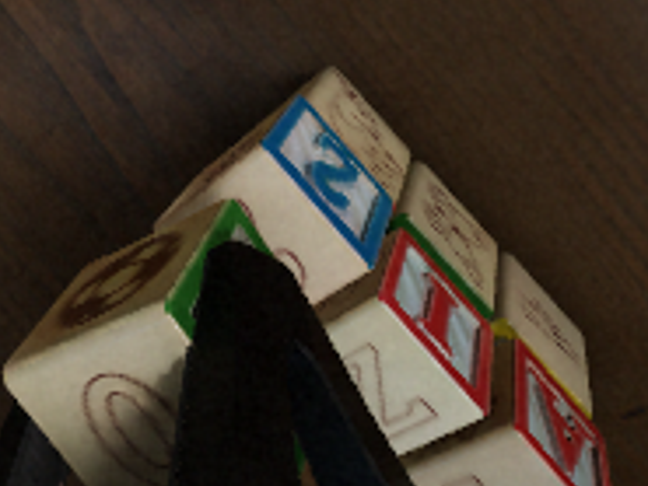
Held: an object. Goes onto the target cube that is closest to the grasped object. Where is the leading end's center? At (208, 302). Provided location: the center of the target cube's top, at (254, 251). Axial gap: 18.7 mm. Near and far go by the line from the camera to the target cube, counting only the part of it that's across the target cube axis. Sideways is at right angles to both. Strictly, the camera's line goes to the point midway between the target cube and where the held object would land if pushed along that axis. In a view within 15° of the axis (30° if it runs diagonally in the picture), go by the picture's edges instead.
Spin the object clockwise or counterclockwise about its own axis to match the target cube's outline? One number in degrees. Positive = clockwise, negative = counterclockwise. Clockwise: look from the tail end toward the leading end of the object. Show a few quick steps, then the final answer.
Across its leading end, its midline runs from (156, 229) to (257, 372)
Matched to the target cube, that would run from (144, 236) to (270, 367)
So it's rolled about 10° clockwise
Final answer: -10
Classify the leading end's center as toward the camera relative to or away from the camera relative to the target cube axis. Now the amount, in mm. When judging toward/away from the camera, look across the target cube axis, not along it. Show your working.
Leading end at (208, 302), target cube at (254, 251)
Gap along the axis ≈ 18.7 mm
Pushed straight on, it lands at (242, 249)
Its miss has a component of 5.4 px away from the camera
Scale that way ≈ 4.62 px/mm
Offset = 5.4 / 4.62 = 1.2 mm
Final answer: Away, 1.2 mm
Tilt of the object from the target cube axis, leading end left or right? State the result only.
Left
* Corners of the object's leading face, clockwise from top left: (88, 262), (233, 191), (337, 346), (187, 396)
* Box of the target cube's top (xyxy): [148, 143, 372, 345]
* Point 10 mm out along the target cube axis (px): (238, 278)
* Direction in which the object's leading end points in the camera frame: [0.34, -0.45, 0.83]
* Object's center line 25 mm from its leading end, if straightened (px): (146, 398)
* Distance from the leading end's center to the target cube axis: 2.4 mm
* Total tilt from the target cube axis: 3°
